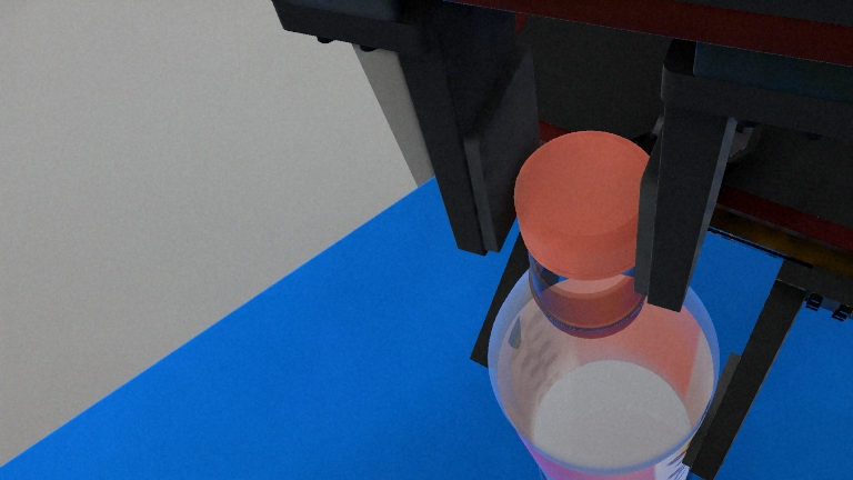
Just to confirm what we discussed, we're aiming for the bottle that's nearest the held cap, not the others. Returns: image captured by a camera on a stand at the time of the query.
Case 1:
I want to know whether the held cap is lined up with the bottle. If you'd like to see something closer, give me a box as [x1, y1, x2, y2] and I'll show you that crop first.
[470, 140, 700, 370]
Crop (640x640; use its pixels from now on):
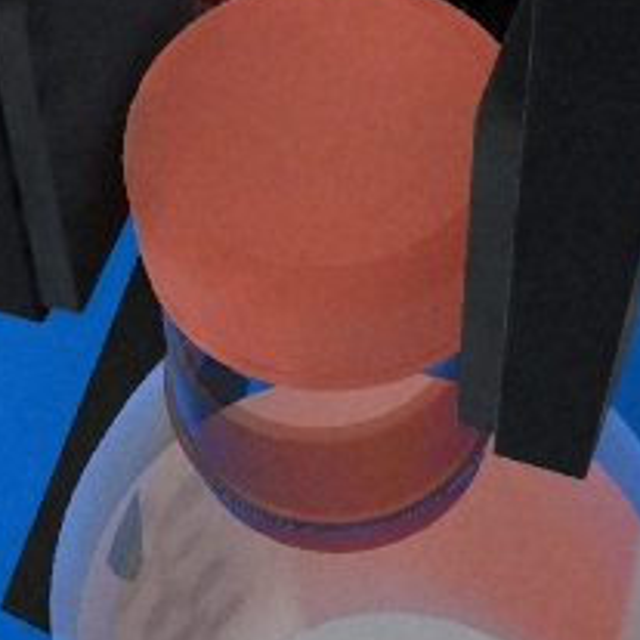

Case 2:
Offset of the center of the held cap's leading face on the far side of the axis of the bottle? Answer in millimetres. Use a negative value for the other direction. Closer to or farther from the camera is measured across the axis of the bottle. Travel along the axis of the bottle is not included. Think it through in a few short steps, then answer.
Lower end at (330, 229), bottle at (320, 298)
Gap along the axis ≈ 4.9 mm
Pushed straight on, it lands at (334, 258)
Its miss has a component of 38.0 px away from the camera
Scale that way ≈ 11.01 px/mm
Offset = 38.0 / 11.01 = 3.5 mm
Answer: 3.5

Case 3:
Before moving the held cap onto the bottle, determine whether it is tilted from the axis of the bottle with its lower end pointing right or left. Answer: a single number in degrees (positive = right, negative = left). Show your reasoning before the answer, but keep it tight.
Lower end at (330, 229)
10 mm back along its center line: (326, 159)
If it were straight, that would be at (322, 164)
The difference has a component of 5.0 px right
At about 13.63 px/mm, that's 5.0 / 13.63 = 0.4 mm
Its upper end leans asin(0.4 / 10) = 2° that way, so its lower end points left
Answer: -2

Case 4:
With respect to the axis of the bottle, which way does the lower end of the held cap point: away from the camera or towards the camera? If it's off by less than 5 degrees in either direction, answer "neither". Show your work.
If it were straight, the held cap would be seen about 29° from end-on
It's seen about 31° from end-on
Its upper end leans 31 - 29 = 2° away from the camera, so its lower end points towards the camera
Answer: neither

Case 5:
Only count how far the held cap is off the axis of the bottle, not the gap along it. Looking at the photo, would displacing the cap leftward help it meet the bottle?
Yes

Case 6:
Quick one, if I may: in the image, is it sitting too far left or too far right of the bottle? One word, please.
right

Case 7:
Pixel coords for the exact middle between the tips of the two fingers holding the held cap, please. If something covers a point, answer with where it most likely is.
(319, 233)

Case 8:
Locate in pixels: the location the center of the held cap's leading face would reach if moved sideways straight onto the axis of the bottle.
(316, 270)

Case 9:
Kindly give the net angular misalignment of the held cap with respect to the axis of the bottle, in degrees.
3 degrees
